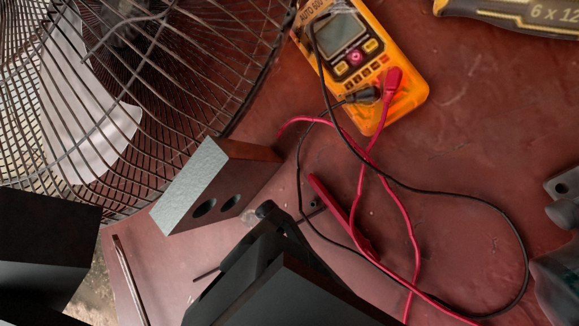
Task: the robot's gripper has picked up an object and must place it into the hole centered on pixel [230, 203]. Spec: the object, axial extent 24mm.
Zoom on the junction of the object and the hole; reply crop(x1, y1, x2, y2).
crop(200, 140, 300, 240)
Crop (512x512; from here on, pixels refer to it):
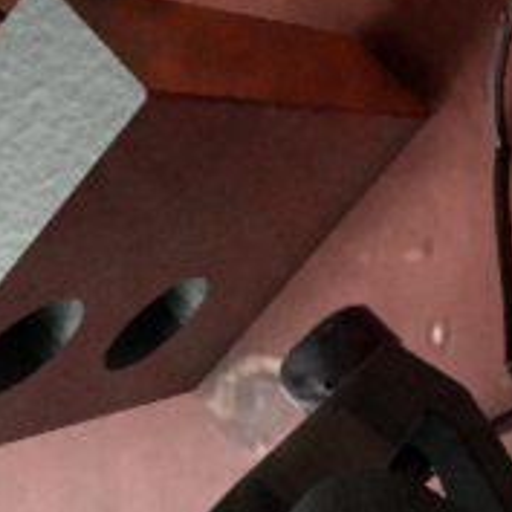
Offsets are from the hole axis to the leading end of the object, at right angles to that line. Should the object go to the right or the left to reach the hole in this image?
The left
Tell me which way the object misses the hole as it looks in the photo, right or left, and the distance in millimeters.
Right, 15.3 millimeters
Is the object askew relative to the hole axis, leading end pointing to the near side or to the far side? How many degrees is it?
0.0°
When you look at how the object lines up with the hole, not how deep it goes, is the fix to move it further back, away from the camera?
Yes
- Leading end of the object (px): (316, 338)
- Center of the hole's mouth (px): (156, 324)
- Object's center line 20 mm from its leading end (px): (412, 446)
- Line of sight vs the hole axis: 71.4°
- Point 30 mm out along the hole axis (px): (289, 479)
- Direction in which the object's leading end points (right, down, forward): [-0.68, -0.68, 0.28]
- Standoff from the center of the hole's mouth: 19.6 mm
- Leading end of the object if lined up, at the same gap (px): (241, 424)
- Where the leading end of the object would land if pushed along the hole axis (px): (226, 239)
